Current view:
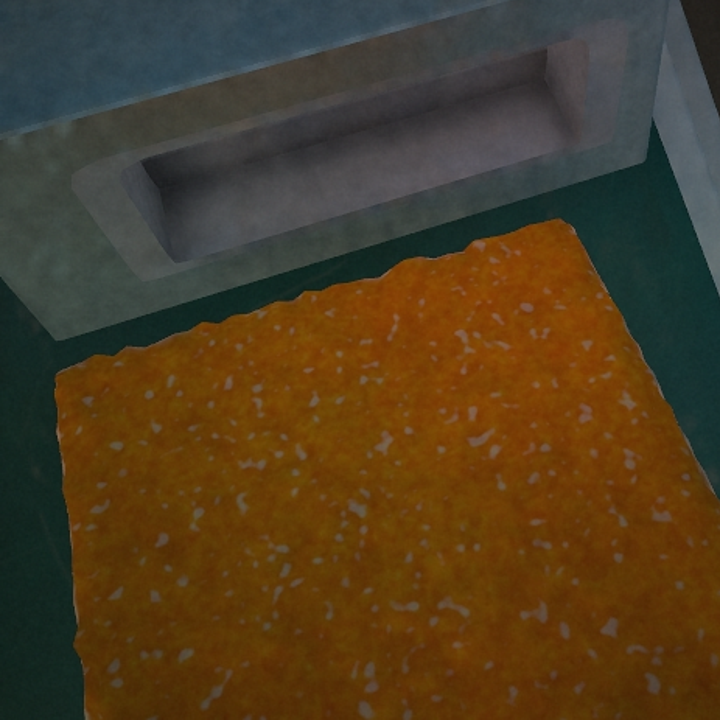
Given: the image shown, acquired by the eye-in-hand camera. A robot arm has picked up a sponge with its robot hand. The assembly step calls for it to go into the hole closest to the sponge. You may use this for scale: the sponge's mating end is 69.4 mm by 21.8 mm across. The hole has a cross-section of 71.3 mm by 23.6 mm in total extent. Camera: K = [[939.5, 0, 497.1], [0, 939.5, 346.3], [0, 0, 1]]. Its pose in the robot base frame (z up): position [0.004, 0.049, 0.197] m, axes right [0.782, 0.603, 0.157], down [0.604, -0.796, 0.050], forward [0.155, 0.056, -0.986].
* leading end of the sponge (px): (334, 328)
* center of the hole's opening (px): (372, 153)
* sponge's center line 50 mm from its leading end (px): (444, 681)
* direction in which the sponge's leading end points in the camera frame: [-0.33, -0.78, 0.54]
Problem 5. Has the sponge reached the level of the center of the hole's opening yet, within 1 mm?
no
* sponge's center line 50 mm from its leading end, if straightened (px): (448, 687)
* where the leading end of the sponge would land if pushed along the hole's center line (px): (286, 177)
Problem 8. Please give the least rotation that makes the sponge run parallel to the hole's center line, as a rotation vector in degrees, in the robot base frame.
[2, 3, 0]
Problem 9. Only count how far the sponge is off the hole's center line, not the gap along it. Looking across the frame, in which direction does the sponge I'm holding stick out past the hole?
To the left.
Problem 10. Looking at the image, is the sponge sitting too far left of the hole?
Yes
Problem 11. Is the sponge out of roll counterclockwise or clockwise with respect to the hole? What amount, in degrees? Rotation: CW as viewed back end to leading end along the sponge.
clockwise, 1 degree
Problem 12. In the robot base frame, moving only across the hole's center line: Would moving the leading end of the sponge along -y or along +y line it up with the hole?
+y
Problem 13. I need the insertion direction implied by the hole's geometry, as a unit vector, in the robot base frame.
[-0.68, 0.47, -0.57]
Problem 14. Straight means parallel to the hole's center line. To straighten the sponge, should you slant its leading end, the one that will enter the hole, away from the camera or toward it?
toward
